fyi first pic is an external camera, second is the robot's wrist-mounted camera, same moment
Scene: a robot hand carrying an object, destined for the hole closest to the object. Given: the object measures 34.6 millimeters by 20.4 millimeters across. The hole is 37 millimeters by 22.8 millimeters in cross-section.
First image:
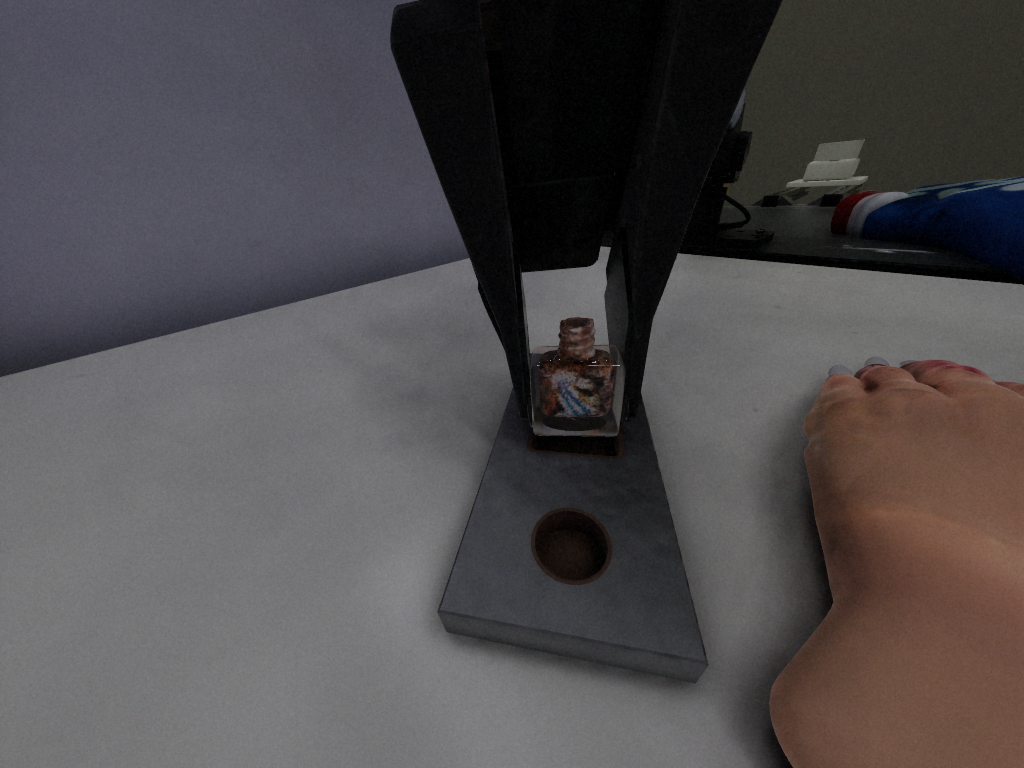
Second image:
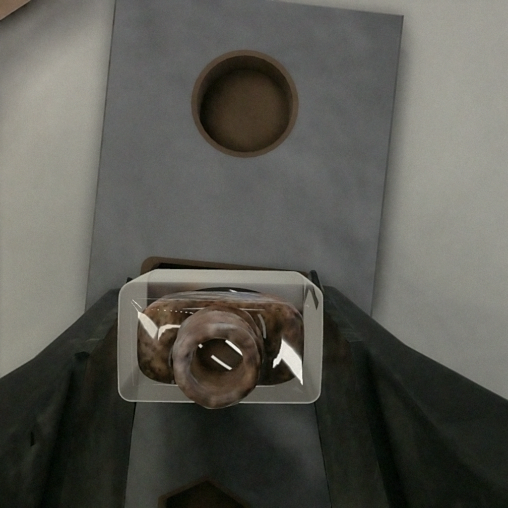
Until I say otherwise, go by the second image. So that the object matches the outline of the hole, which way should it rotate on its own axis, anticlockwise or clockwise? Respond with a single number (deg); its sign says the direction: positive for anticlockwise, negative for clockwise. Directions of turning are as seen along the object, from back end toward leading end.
-5

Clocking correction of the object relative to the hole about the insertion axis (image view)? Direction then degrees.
CW 5 deg

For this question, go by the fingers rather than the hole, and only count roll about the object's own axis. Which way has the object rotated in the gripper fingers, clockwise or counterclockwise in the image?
Clockwise

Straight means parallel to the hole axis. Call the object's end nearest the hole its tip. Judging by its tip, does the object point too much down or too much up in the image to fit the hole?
up

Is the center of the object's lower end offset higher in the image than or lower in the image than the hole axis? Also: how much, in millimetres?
higher, 2 mm

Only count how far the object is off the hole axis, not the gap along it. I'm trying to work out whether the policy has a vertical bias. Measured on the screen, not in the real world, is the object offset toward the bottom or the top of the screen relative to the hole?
Top
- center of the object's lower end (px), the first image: (573, 422)
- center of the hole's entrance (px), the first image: (574, 434)
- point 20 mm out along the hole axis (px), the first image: (576, 398)
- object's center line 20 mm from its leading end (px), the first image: (575, 383)
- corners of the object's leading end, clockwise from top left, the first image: (535, 409), (611, 409), (619, 438), (532, 437)
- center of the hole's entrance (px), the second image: (223, 316)
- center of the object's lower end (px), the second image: (225, 314)
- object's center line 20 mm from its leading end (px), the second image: (222, 331)
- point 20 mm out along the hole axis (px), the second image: (220, 330)
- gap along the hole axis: 8 mm
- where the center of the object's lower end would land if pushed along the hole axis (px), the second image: (226, 310)
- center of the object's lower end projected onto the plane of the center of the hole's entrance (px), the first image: (573, 437)

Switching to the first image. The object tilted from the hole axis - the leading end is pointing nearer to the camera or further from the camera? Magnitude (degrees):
nearer, 2 degrees
